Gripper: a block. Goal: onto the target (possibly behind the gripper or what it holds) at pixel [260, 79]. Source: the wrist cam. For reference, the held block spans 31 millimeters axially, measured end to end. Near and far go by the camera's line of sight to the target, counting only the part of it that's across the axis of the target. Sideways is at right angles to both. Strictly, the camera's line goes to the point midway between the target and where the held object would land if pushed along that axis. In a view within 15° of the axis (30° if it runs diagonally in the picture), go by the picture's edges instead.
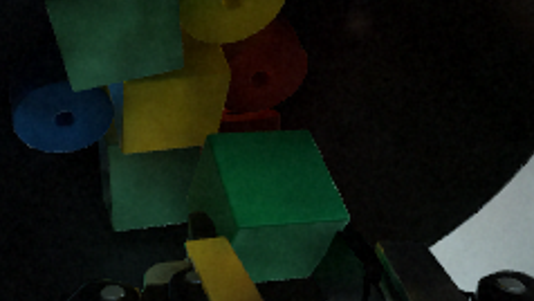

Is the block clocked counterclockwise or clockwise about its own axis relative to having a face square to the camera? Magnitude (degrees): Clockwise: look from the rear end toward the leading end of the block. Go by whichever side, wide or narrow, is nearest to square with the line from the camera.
27° clockwise
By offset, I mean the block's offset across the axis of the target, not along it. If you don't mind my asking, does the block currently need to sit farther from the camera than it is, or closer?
closer
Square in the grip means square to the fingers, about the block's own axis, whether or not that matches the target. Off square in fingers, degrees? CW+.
+9°
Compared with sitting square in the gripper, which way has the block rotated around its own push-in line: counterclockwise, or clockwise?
It has rotated clockwise, by 9 degrees.
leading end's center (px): (244, 165)
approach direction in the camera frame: [-0.19, -0.77, 0.60]
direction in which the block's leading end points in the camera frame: [-0.18, -0.77, 0.61]
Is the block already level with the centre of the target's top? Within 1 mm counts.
no
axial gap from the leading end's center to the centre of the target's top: 26.9 mm
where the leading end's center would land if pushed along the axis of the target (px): (221, 102)
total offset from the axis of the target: 14.8 mm
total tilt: 1°
